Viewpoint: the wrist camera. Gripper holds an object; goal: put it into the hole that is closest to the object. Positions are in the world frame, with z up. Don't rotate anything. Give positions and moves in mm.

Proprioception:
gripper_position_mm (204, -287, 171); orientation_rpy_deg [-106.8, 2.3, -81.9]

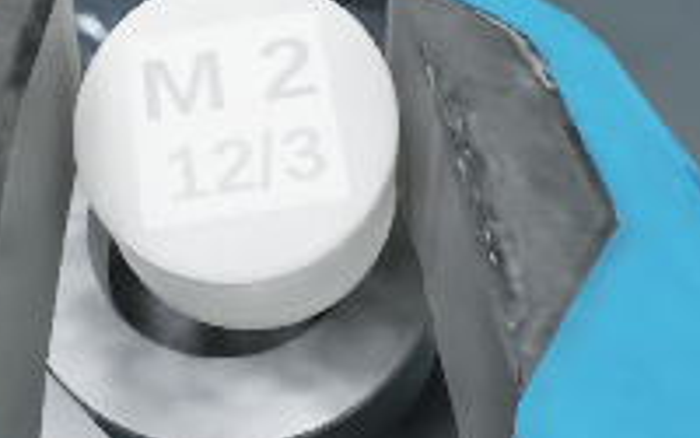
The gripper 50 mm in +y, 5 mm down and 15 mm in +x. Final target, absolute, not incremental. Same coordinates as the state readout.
(219, -237, 166)
